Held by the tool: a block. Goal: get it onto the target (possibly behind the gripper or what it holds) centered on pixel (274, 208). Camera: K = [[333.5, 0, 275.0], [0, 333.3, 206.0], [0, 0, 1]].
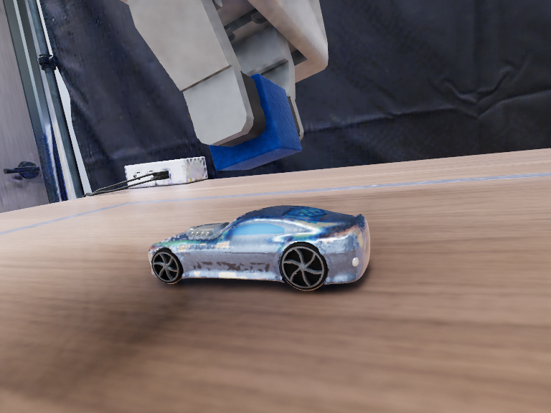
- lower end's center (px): [261, 160]
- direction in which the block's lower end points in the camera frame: [0.28, 0.96, 0.01]
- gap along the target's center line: 15.4 mm
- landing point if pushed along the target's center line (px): [266, 201]
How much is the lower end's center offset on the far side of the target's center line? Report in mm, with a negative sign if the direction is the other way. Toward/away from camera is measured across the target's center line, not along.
+16.3
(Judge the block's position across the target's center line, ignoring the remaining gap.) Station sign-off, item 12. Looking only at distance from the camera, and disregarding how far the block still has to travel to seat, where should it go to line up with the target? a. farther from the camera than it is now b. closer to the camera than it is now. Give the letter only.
b
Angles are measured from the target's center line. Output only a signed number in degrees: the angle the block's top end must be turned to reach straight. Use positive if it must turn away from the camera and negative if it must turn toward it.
-9.0
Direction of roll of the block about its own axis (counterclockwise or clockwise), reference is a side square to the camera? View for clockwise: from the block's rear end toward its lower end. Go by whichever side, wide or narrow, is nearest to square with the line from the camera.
clockwise
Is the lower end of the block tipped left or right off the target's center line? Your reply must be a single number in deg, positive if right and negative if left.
+9.4
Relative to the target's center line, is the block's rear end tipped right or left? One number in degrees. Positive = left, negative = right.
+9.4
